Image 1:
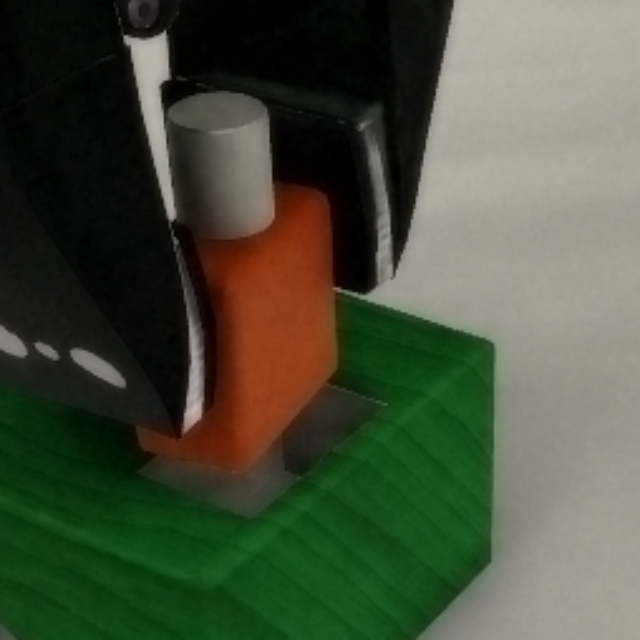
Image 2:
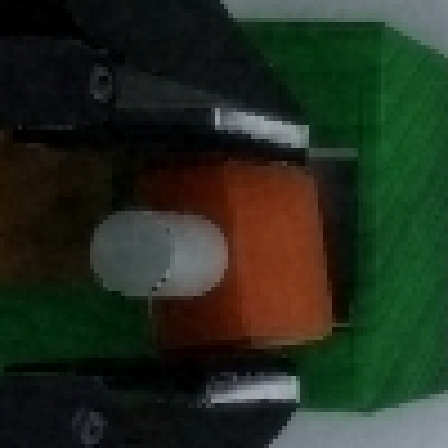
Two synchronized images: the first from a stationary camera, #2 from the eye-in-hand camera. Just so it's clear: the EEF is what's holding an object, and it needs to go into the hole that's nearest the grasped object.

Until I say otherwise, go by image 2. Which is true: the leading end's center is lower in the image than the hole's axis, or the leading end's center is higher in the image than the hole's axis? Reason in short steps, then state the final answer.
Leading end at (282, 259), hole at (298, 236)
Gap along the axis ≈ 4.1 mm
Pushed straight in, it lands at (295, 260)
Its miss has a component of 24.2 px down in the image
Scale that way ≈ 6.92 px/mm
Offset = 24.2 / 6.92 = 3.5 mm
=> lower

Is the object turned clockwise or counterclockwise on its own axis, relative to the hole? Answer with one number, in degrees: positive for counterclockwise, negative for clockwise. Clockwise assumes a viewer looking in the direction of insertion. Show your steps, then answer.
Across its leading end, its midline runs from (272, 179) to (293, 340)
Matched to the hole, that would run from (285, 178) to (279, 341)
So it's rolled about 10° counterclockwise
=> 10

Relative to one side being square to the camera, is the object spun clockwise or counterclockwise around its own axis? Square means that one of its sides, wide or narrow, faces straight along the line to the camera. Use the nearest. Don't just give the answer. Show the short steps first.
Across its leading end, its midline runs from (272, 179) to (293, 340)
Square to the camera, that would run from (286, 178) to (278, 341)
So it's rolled about 11° counterclockwise
=> counterclockwise

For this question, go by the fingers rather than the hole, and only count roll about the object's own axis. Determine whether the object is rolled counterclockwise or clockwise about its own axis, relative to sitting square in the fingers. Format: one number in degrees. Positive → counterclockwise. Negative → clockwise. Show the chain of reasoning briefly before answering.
Across its leading end, its midline runs from (272, 179) to (293, 340)
Square in the fingers, that would run from (285, 178) to (279, 341)
So it's rolled about 10° counterclockwise
=> 10

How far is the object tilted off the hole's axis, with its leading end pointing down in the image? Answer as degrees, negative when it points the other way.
0

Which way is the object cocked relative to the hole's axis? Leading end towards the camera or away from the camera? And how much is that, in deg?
0 degrees

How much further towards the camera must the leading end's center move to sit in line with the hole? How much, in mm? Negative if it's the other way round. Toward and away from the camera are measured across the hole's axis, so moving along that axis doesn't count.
0.2
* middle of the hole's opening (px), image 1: (264, 431)
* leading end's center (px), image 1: (241, 415)
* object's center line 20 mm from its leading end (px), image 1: (228, 254)
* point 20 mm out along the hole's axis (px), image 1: (253, 276)
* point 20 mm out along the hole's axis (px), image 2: (227, 230)
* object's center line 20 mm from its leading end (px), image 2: (207, 256)
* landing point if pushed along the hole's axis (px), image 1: (243, 446)
